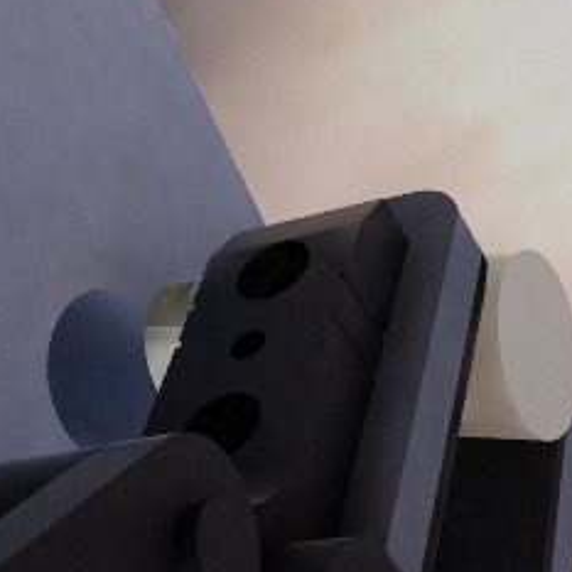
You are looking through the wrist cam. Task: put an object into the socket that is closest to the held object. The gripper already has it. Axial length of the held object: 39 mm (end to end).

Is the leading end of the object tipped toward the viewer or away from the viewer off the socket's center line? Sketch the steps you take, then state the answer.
If it were straight, the object would be seen about 44° from end-on
It's seen about 51° from end-on
Its tail end leans 51 - 44 = 7° away from the viewer, so its leading end points toward the viewer
Final answer: Toward
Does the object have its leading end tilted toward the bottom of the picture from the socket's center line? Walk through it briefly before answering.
Leading end at (190, 352)
30 mm back along its center line: (449, 348)
If it were straight, that would be at (425, 368)
The difference has a component of 21.8 px toward the top of the picture
At about 11.24 px/mm, that's 21.8 / 11.24 = 1.9 mm
Its tail end leans asin(1.9 / 30) = 4° that way, so its leading end points toward the bottom of the picture
Final answer: Yes
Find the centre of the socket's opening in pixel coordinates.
(116, 377)
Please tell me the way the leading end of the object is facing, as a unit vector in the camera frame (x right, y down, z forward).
[-0.80, 0.05, 0.60]
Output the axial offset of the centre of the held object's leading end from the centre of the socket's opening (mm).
11.0 mm
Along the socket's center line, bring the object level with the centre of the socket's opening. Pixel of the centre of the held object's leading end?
(119, 347)
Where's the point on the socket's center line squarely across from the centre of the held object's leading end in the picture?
(187, 384)
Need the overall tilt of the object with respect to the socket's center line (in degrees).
8°
